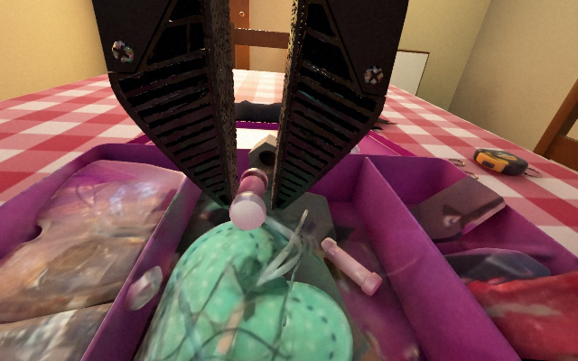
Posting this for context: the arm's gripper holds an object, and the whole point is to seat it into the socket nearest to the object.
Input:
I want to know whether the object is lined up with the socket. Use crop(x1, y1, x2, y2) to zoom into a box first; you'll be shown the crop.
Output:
crop(210, 130, 310, 230)
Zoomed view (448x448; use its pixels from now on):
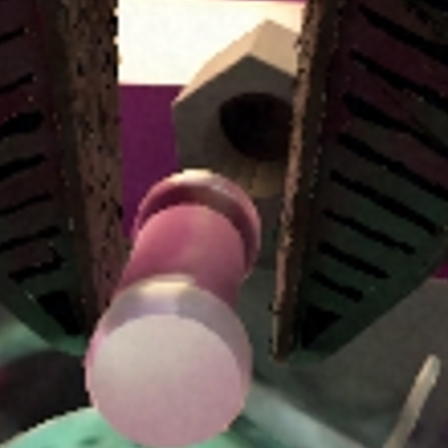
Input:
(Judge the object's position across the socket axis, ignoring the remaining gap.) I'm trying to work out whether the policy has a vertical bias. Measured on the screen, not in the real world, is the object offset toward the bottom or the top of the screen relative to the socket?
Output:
Bottom
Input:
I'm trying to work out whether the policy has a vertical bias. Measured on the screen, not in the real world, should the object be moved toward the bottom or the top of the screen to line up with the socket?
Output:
Top
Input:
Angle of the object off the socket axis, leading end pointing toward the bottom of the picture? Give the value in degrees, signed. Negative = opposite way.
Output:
-1
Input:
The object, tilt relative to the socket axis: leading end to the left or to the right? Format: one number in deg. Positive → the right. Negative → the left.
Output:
0
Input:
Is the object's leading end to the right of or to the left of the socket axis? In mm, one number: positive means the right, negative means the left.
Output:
-4
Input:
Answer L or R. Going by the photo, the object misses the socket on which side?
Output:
L
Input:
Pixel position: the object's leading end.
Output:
[199, 226]
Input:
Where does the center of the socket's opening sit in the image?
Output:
[256, 145]
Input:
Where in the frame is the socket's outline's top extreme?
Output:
[255, 91]
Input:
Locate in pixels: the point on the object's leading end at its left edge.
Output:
[138, 226]
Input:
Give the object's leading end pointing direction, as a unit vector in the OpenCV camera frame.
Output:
[-0.01, -0.30, 0.95]
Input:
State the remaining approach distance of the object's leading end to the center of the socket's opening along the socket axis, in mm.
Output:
Unclear when looking along the axis: about 26 to 42 mm. A side view would help.
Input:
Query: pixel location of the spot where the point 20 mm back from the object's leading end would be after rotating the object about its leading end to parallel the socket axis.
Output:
[172, 292]
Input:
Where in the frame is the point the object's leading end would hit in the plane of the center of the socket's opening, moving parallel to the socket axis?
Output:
[229, 156]
